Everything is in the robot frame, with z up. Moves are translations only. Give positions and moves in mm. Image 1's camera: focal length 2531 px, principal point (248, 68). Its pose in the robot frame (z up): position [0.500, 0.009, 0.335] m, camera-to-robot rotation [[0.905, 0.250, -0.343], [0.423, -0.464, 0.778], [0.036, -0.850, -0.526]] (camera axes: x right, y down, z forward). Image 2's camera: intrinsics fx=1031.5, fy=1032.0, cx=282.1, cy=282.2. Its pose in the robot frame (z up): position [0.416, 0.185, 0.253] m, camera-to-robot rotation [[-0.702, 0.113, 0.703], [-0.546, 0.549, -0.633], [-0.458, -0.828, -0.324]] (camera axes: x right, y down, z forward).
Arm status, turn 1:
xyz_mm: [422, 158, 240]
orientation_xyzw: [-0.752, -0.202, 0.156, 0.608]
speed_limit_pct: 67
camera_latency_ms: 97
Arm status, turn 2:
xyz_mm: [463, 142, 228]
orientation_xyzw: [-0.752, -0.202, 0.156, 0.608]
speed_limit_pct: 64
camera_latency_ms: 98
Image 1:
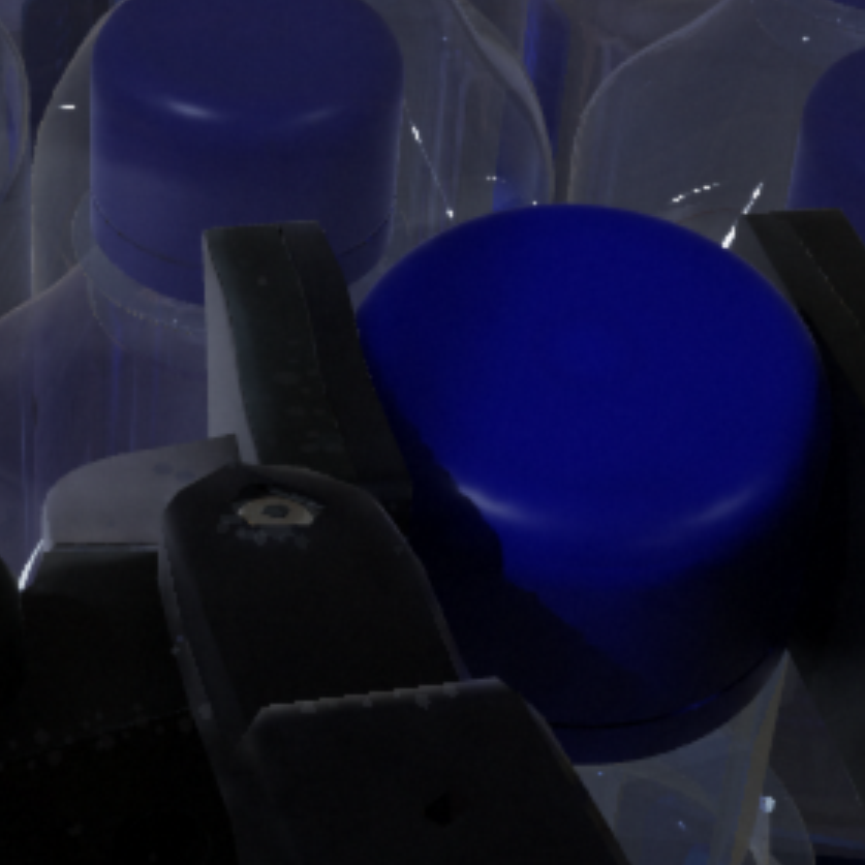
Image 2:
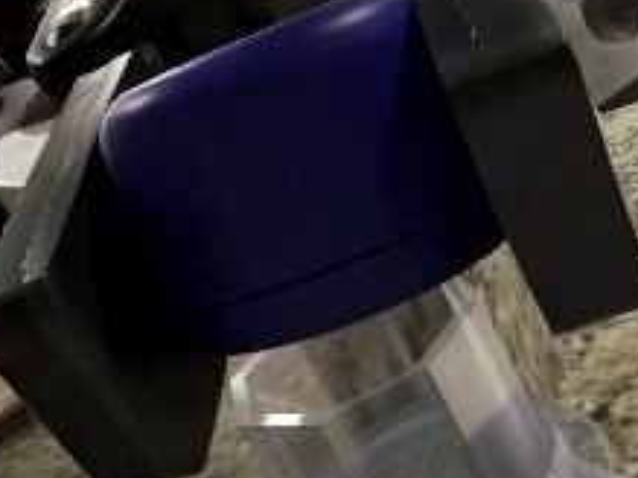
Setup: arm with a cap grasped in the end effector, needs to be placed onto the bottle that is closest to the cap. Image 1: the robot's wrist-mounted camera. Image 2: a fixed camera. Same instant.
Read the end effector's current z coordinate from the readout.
228

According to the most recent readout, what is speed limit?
64%

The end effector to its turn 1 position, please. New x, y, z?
[422, 158, 240]
